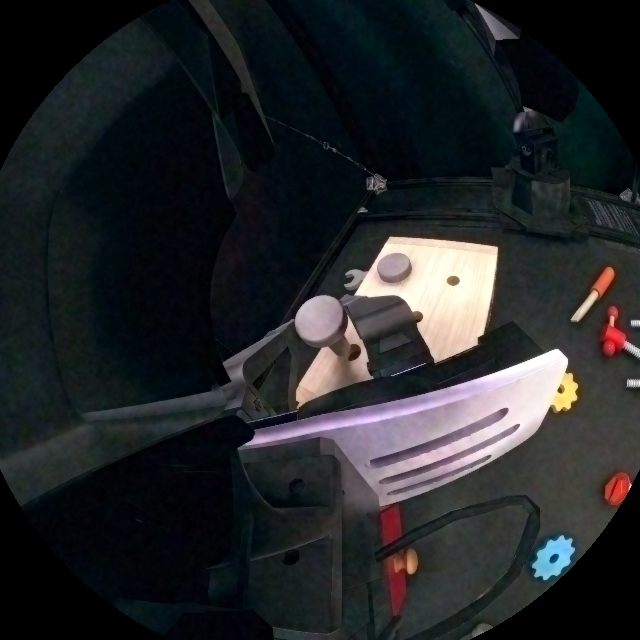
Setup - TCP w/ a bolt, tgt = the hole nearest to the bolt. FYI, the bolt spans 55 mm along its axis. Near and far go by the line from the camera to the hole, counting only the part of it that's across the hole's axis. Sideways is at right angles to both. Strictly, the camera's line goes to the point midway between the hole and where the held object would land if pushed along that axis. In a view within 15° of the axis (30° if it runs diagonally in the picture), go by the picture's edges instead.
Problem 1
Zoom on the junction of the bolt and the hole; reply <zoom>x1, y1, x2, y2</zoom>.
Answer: <zoom>280, 280, 380, 380</zoom>
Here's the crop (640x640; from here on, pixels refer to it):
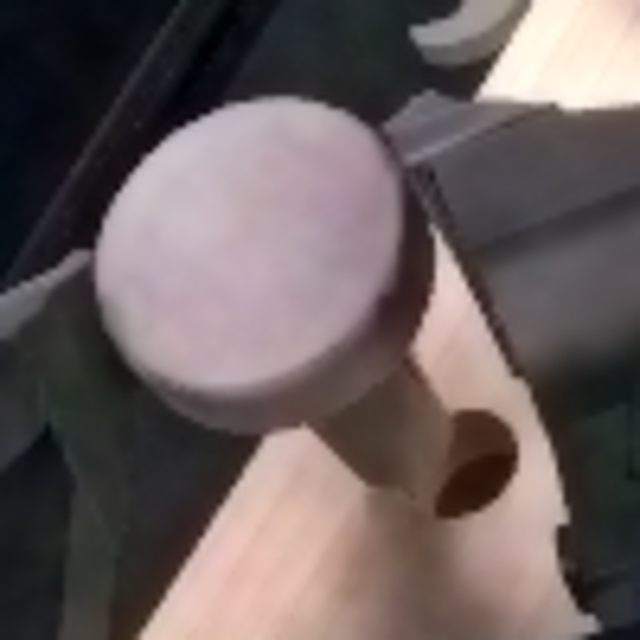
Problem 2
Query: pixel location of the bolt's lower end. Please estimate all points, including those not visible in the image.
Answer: (398, 437)
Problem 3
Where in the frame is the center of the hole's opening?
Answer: (459, 463)
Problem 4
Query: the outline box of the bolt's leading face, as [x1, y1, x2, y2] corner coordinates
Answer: [344, 385, 452, 490]
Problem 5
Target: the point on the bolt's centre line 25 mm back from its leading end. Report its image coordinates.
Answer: (337, 358)
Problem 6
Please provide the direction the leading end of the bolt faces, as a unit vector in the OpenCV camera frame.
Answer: [0.35, 0.46, 0.82]
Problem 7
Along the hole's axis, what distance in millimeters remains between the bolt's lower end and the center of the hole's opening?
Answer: 6.7 mm
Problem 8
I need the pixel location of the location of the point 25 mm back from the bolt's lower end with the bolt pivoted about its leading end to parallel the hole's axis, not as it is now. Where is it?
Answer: (317, 332)
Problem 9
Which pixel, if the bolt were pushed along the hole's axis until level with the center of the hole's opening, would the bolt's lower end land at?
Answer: (417, 462)
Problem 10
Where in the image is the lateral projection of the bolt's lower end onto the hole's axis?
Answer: (441, 437)
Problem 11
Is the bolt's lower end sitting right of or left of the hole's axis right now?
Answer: Left
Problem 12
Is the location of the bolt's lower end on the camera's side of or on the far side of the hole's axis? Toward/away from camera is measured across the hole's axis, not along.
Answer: Far side
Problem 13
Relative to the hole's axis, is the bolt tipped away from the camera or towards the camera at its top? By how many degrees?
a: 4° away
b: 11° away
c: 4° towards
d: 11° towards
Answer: d
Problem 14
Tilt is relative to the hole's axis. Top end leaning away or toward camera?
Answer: toward
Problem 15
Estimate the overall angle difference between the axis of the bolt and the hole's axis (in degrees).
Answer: 11°
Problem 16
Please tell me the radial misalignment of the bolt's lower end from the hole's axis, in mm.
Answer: 6.1 mm
